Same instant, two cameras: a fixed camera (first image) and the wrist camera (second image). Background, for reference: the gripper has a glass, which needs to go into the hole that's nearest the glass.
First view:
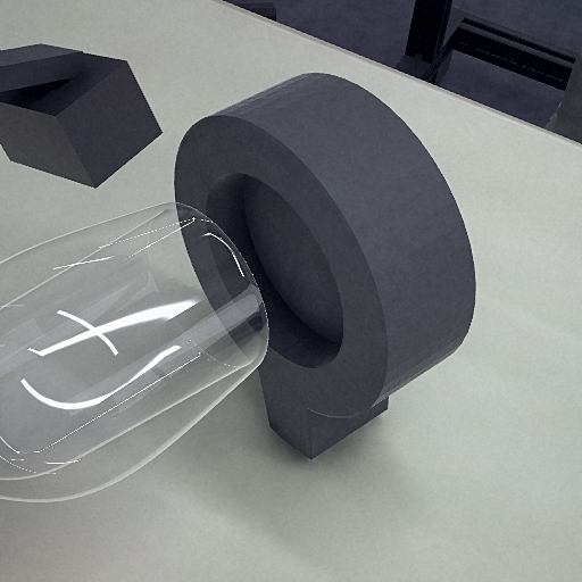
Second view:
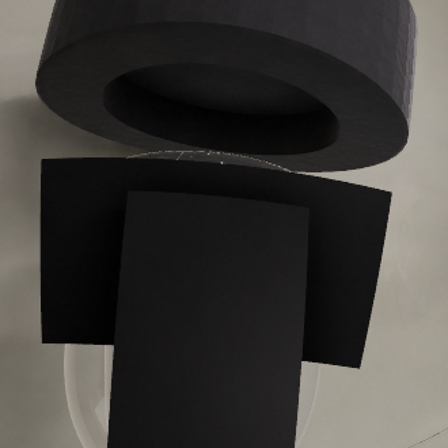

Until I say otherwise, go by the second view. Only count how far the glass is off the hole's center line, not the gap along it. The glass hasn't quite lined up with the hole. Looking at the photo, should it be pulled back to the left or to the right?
It should be pulled back to the right.

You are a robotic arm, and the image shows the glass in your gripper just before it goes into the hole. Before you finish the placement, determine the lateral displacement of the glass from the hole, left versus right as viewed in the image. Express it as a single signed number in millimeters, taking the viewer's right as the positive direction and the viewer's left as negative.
-0.8 mm

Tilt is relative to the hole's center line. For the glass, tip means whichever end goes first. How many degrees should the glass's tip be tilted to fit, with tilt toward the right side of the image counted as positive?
5°

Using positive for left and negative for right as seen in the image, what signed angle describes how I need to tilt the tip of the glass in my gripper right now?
-5°

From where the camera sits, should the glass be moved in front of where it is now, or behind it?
behind
